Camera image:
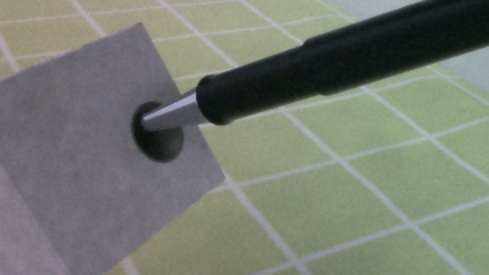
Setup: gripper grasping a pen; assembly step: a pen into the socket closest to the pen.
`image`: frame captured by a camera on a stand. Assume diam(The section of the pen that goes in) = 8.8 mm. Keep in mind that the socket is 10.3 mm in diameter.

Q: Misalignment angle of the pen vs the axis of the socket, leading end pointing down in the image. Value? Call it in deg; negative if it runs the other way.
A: 0

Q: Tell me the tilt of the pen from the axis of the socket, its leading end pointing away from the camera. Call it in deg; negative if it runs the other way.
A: -1

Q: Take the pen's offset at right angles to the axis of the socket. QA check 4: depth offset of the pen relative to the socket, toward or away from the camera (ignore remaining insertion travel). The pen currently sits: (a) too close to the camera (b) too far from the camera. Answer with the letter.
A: a

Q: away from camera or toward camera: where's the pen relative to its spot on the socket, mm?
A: toward camera, 4.0 mm

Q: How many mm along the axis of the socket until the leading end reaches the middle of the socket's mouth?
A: 2.7 mm

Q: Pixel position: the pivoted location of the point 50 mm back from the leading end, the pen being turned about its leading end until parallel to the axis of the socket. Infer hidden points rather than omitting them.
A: (391, 42)

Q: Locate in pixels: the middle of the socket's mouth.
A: (158, 132)

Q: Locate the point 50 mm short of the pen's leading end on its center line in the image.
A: (394, 44)

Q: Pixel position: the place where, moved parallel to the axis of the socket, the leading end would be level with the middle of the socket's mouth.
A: (136, 126)

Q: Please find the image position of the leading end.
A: (147, 122)

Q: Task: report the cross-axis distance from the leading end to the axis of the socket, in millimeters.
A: 4.5 mm
